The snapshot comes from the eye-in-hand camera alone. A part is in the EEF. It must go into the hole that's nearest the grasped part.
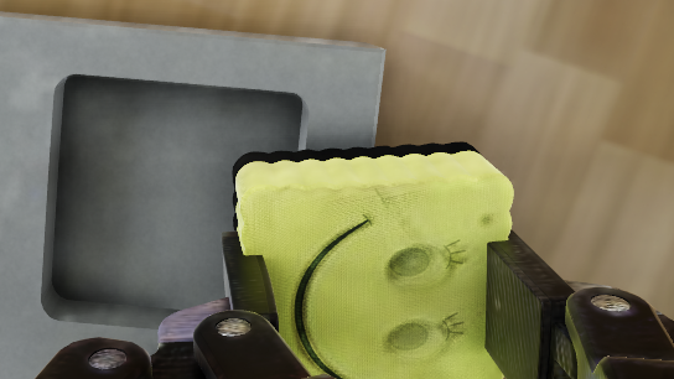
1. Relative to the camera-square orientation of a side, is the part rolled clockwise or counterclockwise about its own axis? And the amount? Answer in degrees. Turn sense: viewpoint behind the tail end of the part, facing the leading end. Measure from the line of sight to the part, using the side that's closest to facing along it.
Clockwise, 24°

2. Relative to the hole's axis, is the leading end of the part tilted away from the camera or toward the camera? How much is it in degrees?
Toward, 6°

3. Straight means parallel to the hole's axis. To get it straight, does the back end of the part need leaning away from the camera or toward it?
Toward the camera

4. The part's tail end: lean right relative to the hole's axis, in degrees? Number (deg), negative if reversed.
1

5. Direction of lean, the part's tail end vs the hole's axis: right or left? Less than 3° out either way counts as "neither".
neither

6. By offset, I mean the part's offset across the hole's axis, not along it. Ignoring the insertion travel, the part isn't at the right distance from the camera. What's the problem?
It's too far from the camera.

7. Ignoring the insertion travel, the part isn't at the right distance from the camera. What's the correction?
Bring it closer to the camera.

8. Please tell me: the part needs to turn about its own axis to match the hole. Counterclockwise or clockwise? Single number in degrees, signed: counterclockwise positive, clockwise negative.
-7

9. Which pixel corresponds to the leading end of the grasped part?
(354, 261)

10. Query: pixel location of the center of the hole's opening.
(172, 209)

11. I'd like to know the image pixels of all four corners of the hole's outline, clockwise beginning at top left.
(53, 72), (311, 94), (285, 340), (39, 319)

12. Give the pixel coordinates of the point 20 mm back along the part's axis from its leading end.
(376, 307)

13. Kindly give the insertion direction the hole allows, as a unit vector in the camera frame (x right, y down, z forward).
[0.01, -0.15, 0.99]

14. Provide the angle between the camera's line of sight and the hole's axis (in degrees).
16°

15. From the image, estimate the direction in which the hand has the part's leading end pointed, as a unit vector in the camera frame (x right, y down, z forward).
[-0.02, -0.25, 0.97]

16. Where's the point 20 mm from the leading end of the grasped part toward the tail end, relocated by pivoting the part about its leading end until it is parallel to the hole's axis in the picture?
(372, 297)
